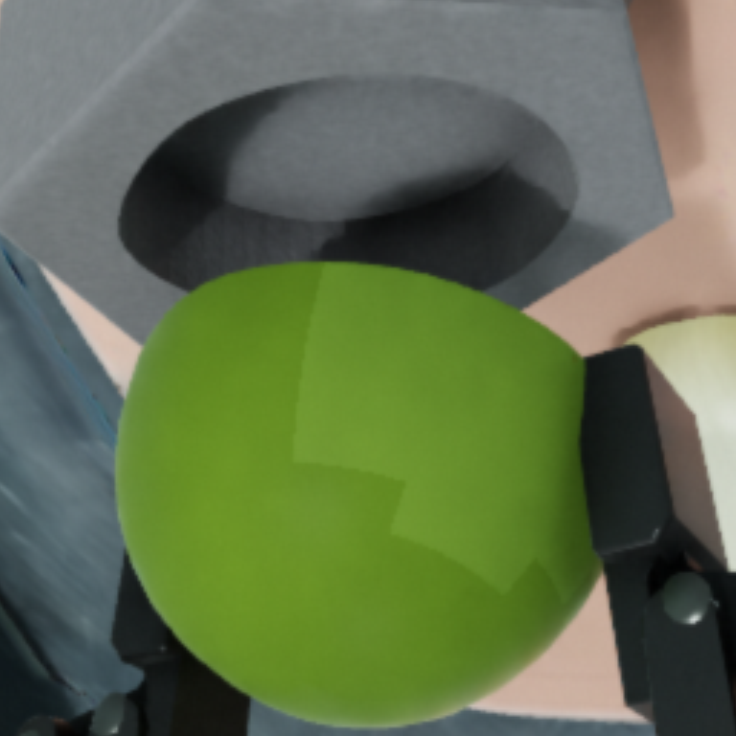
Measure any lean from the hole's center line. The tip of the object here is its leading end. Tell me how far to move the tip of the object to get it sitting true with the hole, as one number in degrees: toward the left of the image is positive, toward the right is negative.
16°
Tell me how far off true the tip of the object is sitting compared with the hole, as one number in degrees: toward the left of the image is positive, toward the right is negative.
-16°
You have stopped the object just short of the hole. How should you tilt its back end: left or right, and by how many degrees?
Right, 16°
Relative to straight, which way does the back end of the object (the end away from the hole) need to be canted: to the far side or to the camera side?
Far side
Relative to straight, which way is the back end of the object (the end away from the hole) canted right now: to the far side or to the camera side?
Camera side
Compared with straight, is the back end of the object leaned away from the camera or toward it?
Toward the camera
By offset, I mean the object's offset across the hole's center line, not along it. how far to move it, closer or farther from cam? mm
closer, 2.2 mm
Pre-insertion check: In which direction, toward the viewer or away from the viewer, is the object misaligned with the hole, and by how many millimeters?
Away from the viewer, 2.2 mm
